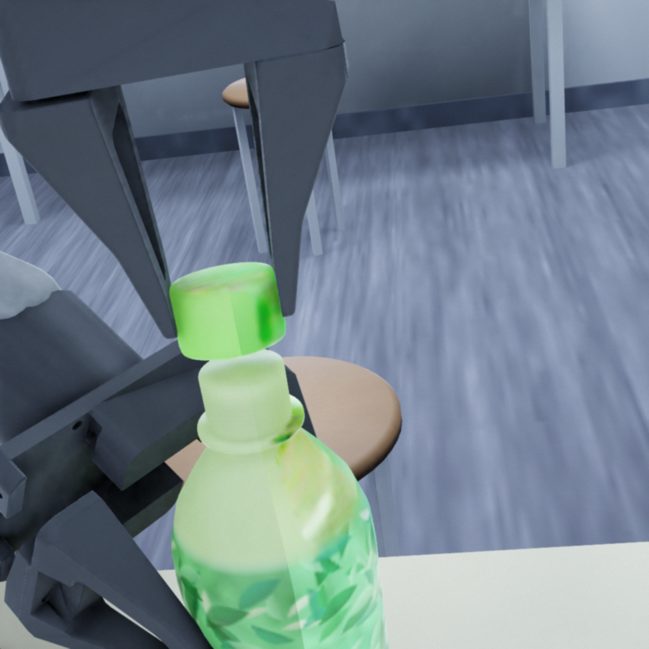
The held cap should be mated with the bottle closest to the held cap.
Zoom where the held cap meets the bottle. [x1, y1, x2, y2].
[150, 280, 320, 450]
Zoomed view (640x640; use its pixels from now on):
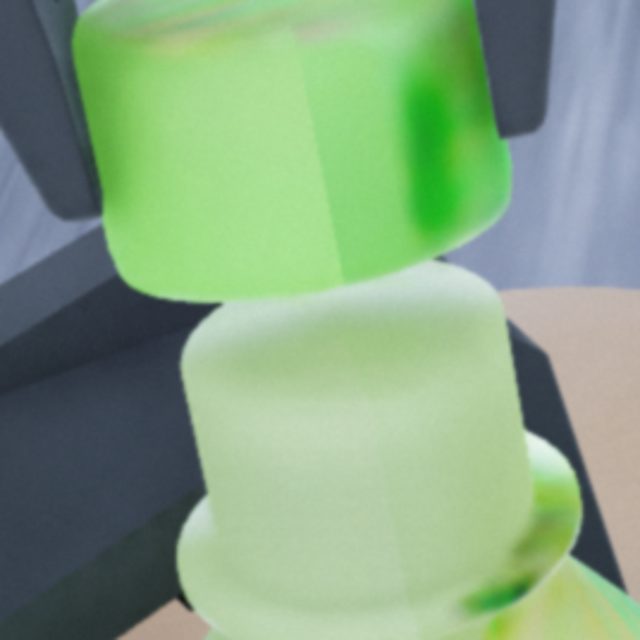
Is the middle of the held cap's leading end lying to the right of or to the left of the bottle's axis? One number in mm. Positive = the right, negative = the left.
-0.3
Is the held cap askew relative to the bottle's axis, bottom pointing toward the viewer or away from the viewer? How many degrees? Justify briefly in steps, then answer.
If it were straight, the held cap would be seen about 63° from end-on
It's seen about 72° from end-on
Its upper end leans 72 - 63 = 9° away from the viewer, so its bottom points toward the viewer
Final answer: Toward, 9°
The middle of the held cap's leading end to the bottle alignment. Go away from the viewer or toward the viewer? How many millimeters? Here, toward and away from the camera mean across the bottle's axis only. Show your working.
Bottom at (315, 228), bottle at (342, 335)
Gap along the axis ≈ 7.3 mm
Pushed straight on, it lands at (333, 312)
Its miss has a component of 24.1 px away from the viewer
Scale that way ≈ 6.51 px/mm
Offset = 24.1 / 6.51 = 3.7 mm
Final answer: Toward, 3.7 mm
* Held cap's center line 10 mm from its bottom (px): (289, 100)
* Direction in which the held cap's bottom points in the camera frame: [0.16, 0.94, 0.30]
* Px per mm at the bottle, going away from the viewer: 6.6
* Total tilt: 10°
